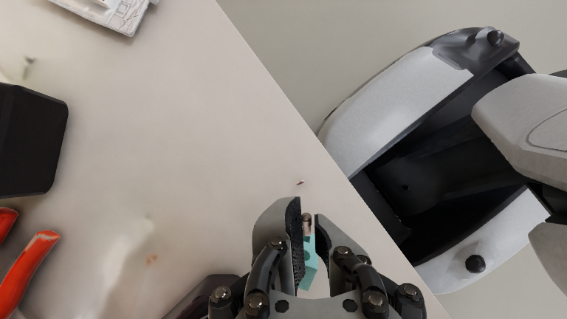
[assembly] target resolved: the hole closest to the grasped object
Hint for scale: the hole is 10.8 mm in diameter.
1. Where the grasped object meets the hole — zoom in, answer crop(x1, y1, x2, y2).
crop(250, 180, 350, 280)
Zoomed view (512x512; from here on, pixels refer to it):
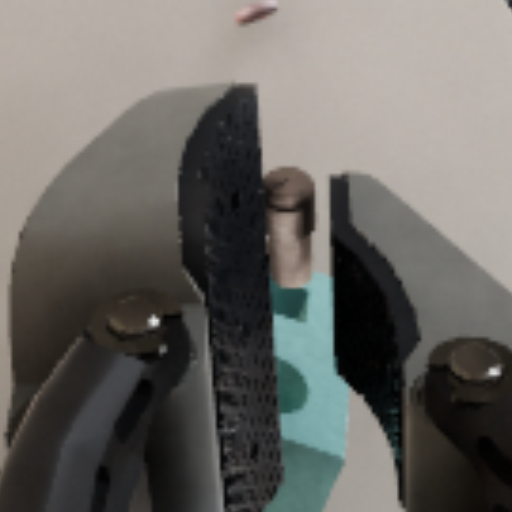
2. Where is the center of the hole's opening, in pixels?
(272, 383)
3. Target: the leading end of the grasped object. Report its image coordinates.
(291, 277)
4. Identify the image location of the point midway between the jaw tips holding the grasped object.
(296, 199)
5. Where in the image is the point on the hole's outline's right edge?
(308, 399)
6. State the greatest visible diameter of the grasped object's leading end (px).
43 px
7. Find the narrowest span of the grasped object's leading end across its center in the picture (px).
29 px
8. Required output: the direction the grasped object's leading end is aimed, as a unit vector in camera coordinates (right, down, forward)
[0.08, 0.90, 0.43]
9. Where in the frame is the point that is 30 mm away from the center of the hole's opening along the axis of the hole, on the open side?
(337, 221)
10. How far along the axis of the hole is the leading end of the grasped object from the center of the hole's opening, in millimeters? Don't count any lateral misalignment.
20.4 mm
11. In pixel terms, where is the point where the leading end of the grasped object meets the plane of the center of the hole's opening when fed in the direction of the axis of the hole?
(249, 385)
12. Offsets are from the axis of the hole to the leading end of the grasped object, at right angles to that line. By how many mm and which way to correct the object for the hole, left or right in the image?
2.9 mm right
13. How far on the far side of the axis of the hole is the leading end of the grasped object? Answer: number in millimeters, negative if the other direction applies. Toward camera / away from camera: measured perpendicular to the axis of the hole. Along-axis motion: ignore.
-2.5
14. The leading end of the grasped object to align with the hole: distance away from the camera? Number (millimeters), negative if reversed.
2.5
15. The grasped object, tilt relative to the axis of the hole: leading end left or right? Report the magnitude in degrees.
Right, 18°
